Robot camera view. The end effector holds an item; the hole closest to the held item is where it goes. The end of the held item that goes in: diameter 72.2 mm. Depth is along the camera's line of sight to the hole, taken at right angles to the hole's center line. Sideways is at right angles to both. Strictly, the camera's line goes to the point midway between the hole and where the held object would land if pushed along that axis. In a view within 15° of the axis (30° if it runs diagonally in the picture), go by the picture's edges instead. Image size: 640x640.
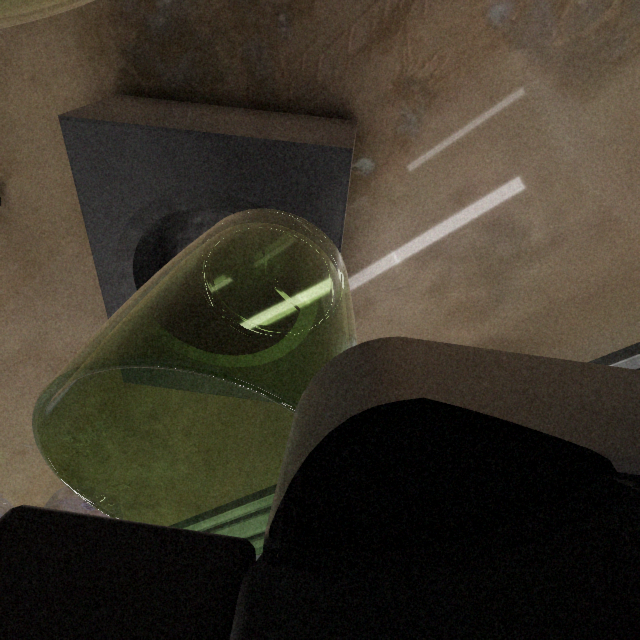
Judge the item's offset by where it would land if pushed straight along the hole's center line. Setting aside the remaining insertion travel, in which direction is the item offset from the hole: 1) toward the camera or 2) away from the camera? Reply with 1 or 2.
1
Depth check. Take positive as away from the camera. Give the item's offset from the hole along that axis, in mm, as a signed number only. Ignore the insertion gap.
-26.1
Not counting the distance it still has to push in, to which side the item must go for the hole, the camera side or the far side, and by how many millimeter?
To the far side, 26.1 mm.
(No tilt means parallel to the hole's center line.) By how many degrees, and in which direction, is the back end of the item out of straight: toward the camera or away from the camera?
3°, away from the camera
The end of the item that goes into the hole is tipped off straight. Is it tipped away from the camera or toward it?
toward
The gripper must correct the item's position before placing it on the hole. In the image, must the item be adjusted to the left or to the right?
To the left
